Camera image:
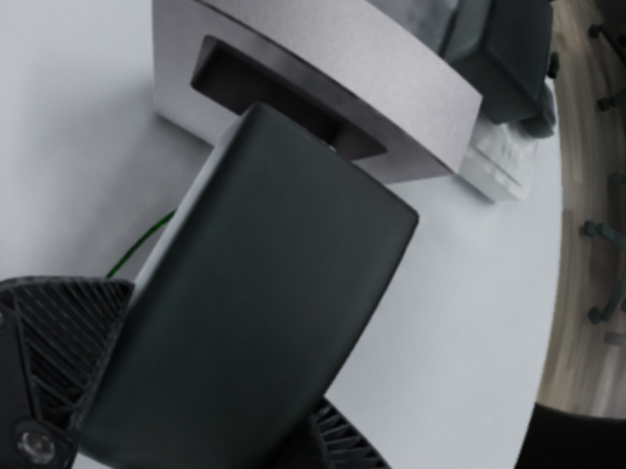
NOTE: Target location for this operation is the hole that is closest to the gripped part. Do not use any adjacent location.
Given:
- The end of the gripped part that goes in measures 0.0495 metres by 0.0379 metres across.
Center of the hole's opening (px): (277, 112)
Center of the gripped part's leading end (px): (317, 163)
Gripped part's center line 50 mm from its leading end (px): (221, 332)
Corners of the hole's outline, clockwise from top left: (203, 30), (391, 151), (325, 170), (189, 87)
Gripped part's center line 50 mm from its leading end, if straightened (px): (222, 333)
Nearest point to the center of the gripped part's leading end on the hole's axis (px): (261, 141)
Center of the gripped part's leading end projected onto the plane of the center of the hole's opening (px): (334, 131)
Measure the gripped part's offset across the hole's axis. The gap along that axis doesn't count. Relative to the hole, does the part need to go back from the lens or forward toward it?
Back from the lens, 7.8 mm.
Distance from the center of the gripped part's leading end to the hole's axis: 18.1 mm
